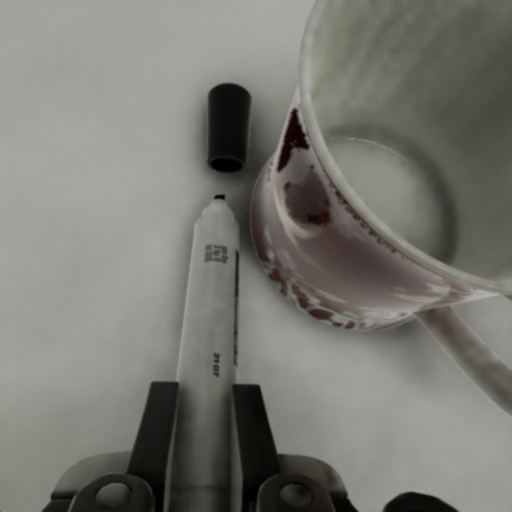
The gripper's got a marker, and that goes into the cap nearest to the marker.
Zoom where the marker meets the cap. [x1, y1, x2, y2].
[150, 130, 300, 280]
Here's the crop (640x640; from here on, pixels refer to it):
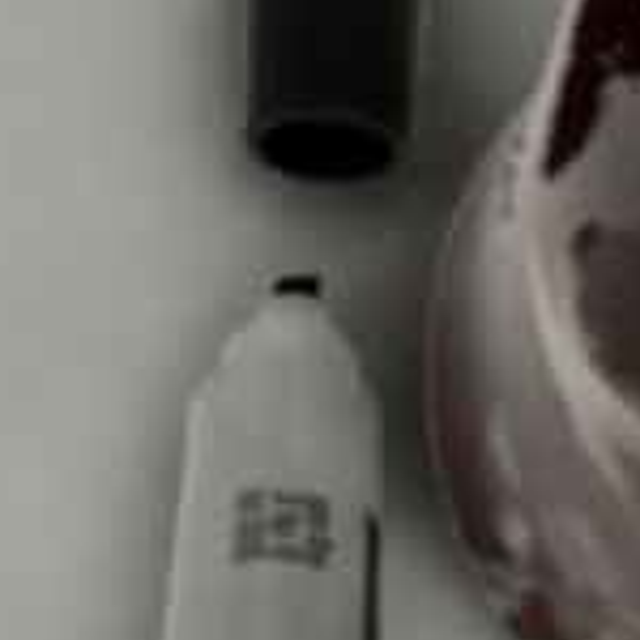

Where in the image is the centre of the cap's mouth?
(327, 148)

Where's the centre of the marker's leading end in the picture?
(301, 281)

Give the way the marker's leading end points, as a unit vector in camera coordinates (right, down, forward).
[-0.02, -0.73, 0.68]

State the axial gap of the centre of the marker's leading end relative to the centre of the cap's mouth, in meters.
0.014 m

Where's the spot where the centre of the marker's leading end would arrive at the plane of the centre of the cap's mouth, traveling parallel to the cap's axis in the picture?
(309, 148)

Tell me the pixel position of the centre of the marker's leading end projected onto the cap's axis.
(319, 281)

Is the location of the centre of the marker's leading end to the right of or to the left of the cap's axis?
left

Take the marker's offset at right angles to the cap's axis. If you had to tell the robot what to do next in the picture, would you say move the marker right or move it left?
I'd say move it right.

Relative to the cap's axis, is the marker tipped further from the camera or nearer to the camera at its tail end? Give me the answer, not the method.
nearer

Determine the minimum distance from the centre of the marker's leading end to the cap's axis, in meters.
0.002 m
